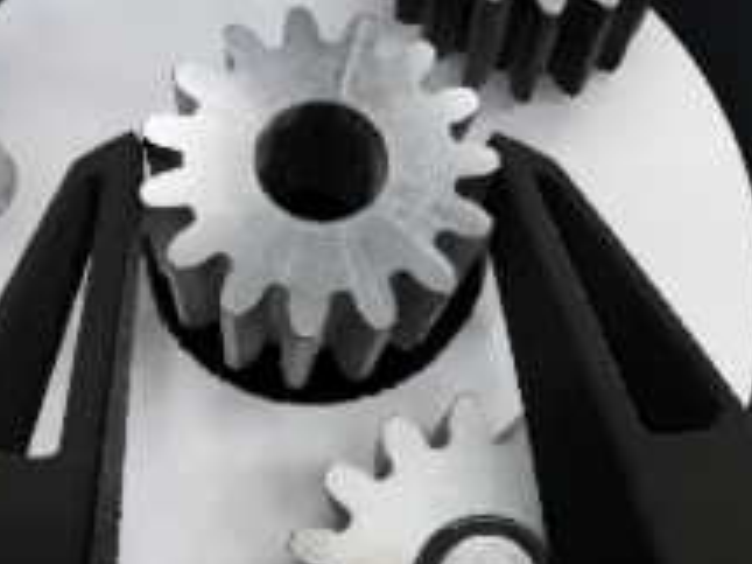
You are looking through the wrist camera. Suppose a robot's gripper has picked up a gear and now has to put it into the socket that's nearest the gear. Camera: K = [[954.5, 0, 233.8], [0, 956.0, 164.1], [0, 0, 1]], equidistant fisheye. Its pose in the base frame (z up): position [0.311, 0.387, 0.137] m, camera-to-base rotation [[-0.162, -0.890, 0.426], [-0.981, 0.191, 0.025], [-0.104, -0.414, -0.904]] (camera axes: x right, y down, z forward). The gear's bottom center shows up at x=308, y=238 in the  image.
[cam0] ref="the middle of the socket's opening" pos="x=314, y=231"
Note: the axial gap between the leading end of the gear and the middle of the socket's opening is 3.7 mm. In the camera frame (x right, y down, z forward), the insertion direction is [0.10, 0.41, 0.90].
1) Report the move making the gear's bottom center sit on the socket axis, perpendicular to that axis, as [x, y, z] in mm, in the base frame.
[2.2, -1.2, 0.0]

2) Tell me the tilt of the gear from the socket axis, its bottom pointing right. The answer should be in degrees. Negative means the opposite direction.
-5

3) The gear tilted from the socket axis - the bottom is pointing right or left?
Left

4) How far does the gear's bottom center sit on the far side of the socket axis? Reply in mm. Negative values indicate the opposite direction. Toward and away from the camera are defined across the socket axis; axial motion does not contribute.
-2.3

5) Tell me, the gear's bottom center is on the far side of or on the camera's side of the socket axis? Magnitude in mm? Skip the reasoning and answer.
2.3 mm to the camera's side

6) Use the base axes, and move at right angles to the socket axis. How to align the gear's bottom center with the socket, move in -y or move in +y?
-y

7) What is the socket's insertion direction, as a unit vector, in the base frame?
[0.00, 0.00, -1.00]

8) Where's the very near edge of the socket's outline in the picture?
x=328, y=404

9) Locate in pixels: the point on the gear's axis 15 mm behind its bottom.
x=315, y=197

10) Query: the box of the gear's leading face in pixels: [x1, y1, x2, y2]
[159, 104, 456, 385]

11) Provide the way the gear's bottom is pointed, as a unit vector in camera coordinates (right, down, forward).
[0.02, 0.42, 0.91]

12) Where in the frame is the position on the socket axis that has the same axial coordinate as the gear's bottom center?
x=314, y=222

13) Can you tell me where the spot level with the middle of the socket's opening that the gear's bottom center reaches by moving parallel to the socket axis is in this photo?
x=309, y=247

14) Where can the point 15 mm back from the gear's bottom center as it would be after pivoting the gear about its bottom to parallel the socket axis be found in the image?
x=305, y=197

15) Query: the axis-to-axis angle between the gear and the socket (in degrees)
5
